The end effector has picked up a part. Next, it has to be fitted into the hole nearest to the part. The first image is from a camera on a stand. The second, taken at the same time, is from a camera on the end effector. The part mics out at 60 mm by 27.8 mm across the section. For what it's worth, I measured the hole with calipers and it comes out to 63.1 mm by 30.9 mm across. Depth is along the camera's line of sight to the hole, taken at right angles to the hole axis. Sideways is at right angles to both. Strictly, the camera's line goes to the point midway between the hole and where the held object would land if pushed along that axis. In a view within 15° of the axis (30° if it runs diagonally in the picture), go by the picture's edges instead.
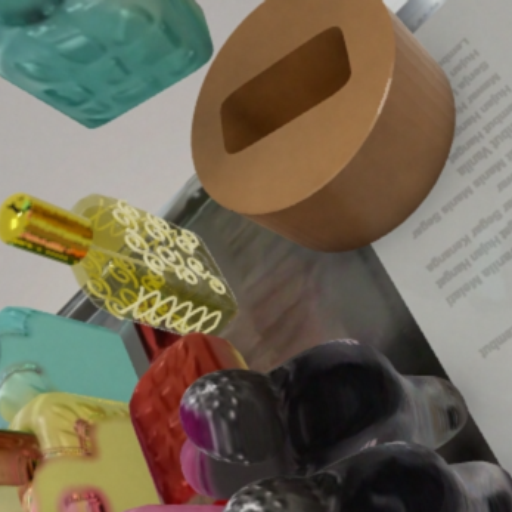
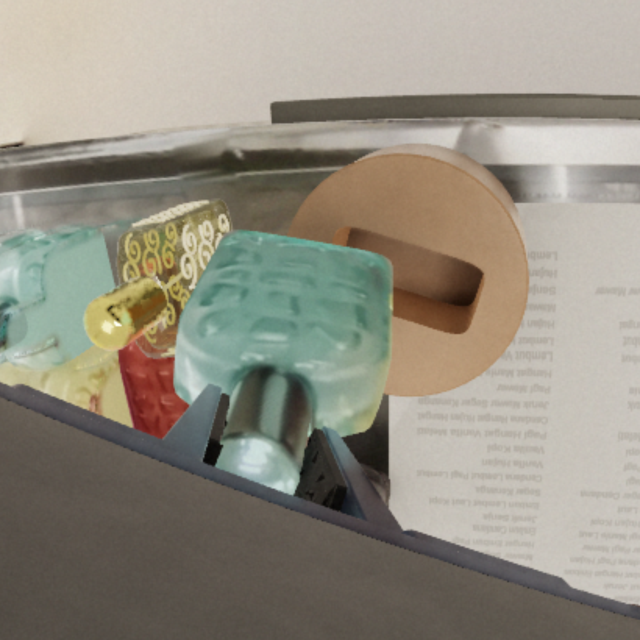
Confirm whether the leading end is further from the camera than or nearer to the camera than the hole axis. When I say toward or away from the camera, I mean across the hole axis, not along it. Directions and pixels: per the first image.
Further

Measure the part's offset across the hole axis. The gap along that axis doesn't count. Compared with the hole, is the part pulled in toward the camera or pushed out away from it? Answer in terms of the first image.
Pushed out

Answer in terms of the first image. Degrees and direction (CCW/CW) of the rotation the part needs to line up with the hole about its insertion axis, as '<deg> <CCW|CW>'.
4 CW

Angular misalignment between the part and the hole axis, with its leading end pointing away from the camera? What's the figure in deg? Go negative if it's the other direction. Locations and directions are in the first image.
13

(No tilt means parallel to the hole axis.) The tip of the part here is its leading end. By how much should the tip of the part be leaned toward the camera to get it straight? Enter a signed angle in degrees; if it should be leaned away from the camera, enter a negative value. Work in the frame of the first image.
13°
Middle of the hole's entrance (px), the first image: [280, 92]
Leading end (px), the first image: [144, 70]
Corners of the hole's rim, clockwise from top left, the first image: [218, 100], [339, 19], [354, 82], [225, 160]
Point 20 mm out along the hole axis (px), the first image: [248, 67]
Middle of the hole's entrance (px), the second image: [402, 280]
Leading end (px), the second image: [303, 274]
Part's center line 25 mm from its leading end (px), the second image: [295, 307]
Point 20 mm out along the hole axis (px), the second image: [394, 294]
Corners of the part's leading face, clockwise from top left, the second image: [223, 224], [395, 254], [380, 323], [217, 294]
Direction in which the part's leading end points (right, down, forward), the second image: [0.17, -0.49, 0.86]
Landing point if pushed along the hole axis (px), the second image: [332, 247]
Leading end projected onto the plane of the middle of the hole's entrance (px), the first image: [222, 120]

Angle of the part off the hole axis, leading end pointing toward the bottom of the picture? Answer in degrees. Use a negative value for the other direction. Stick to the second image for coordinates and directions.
-10

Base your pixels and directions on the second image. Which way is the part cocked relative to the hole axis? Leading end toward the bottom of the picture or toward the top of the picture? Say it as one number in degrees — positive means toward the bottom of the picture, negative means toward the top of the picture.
-10
